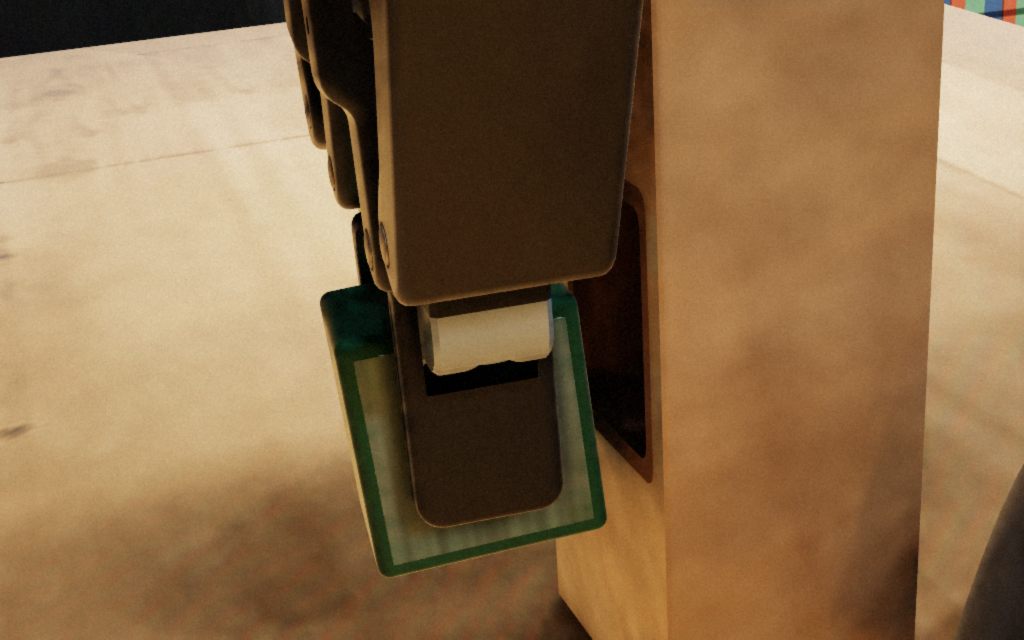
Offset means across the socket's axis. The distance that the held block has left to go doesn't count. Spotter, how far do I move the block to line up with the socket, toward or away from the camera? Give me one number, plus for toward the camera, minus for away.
+5.9 mm

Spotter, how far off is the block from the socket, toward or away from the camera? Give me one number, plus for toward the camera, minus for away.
-5.9 mm

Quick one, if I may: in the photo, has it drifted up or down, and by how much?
Down, 10.4 mm

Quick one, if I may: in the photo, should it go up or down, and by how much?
Up, 10.4 mm

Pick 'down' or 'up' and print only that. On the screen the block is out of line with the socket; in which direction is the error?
down

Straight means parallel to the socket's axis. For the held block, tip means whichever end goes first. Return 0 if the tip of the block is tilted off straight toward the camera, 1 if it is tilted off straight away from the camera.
0

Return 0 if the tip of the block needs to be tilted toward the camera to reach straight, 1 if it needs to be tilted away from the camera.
1
